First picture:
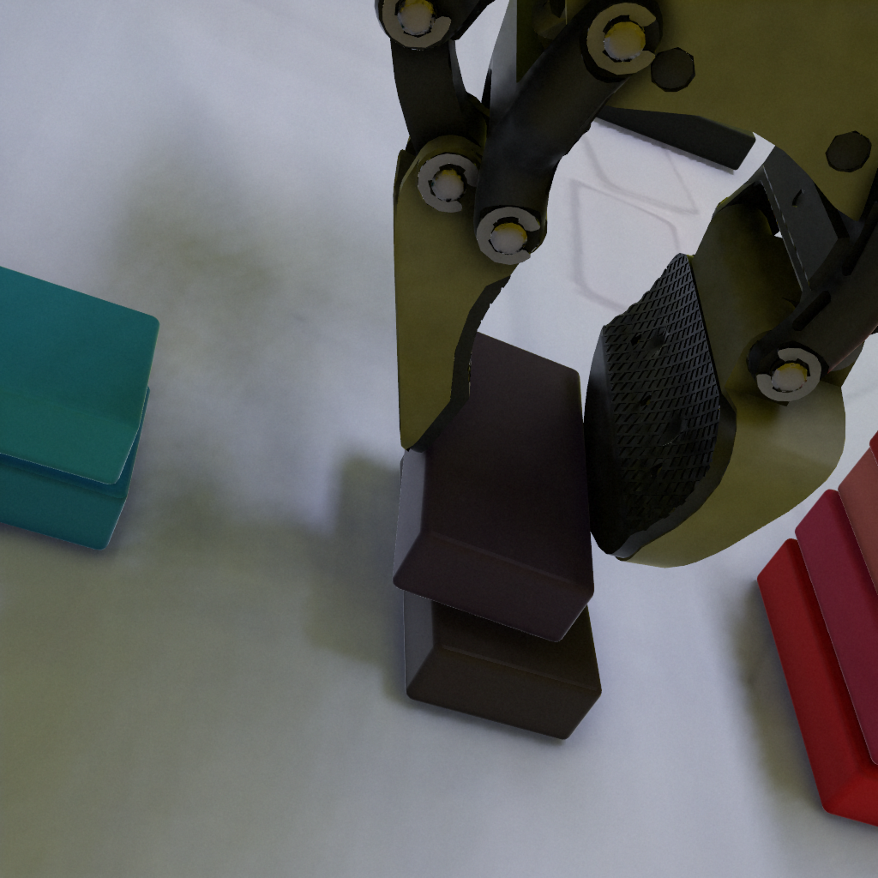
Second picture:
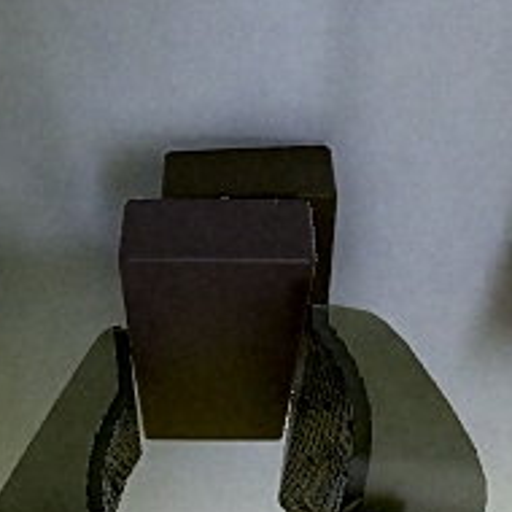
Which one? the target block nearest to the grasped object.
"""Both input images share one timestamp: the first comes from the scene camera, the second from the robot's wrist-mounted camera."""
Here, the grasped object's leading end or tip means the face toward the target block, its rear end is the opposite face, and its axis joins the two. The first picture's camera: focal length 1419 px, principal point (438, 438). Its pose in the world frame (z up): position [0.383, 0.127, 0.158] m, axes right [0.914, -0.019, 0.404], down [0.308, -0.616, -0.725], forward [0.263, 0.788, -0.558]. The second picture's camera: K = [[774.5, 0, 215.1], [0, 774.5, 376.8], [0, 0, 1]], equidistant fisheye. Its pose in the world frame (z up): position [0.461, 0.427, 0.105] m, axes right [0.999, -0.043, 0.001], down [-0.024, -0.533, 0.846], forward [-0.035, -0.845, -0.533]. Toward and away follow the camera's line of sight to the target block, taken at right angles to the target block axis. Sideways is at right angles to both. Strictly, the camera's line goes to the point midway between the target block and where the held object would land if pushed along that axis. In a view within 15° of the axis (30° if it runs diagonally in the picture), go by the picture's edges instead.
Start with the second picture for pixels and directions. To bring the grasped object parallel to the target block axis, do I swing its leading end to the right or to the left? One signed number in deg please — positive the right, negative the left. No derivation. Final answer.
0
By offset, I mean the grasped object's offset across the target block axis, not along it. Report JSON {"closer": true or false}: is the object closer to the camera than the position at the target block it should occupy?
{"closer": true}
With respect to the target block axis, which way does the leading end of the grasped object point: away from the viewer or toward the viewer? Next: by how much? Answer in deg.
1 deg toward
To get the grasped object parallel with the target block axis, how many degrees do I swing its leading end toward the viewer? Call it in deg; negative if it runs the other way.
-1
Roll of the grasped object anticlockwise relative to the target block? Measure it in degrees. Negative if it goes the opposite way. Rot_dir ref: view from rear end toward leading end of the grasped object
-4
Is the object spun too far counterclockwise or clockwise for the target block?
Clockwise
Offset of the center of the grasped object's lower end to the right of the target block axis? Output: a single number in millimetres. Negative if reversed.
-7.2
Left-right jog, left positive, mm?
-7.2 mm
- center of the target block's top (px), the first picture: (508, 542)
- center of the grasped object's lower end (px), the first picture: (479, 494)
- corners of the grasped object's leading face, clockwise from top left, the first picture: (410, 365), (551, 419), (559, 647), (389, 589)
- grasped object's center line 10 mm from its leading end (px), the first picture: (503, 453)
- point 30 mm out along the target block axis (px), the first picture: (588, 414)
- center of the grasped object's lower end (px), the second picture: (214, 309)
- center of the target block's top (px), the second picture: (253, 306)
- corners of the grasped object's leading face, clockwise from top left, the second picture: (122, 195), (311, 197), (280, 390), (146, 389)
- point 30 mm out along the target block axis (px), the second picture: (258, 446)
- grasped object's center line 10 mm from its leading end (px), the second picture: (215, 354)
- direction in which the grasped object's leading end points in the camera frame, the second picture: [0.00, -0.86, 0.51]
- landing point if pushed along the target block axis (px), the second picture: (214, 291)
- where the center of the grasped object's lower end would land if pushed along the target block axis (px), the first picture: (469, 511)
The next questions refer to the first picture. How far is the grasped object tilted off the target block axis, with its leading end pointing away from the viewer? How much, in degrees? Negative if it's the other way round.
1
